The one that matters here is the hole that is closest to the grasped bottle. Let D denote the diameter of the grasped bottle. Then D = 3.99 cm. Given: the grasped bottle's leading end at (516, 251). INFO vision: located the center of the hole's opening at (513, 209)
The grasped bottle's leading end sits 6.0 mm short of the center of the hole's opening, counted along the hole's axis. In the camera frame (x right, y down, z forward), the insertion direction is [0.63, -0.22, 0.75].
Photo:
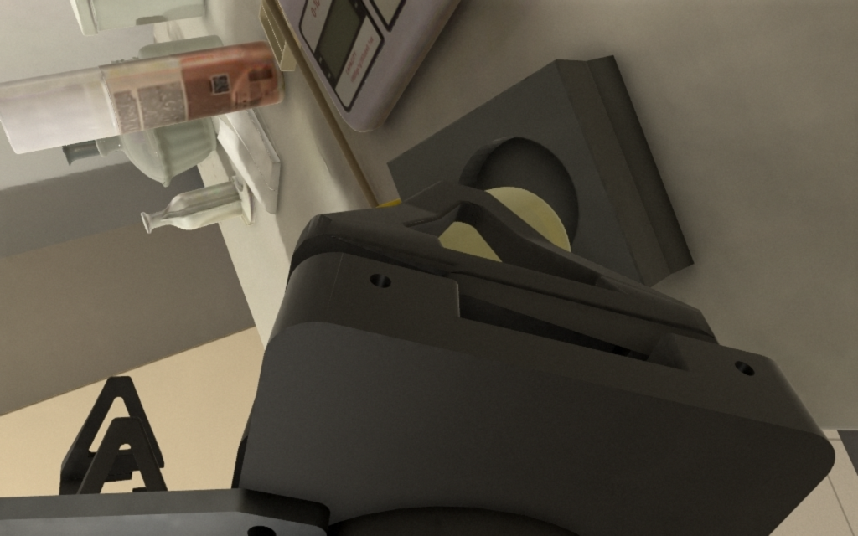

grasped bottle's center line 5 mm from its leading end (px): (506, 254)
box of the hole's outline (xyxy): [455, 136, 578, 278]
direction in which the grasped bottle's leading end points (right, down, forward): [0.67, -0.23, 0.70]
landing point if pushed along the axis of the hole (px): (526, 247)
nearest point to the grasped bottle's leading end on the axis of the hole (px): (502, 212)
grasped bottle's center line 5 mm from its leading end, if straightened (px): (507, 254)
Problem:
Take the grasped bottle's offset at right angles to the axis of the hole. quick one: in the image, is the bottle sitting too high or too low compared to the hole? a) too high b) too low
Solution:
b
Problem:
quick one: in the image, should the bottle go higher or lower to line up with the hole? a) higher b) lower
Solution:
a
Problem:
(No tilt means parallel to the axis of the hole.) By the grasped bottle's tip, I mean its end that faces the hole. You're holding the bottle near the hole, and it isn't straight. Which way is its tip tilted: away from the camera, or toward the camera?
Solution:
toward
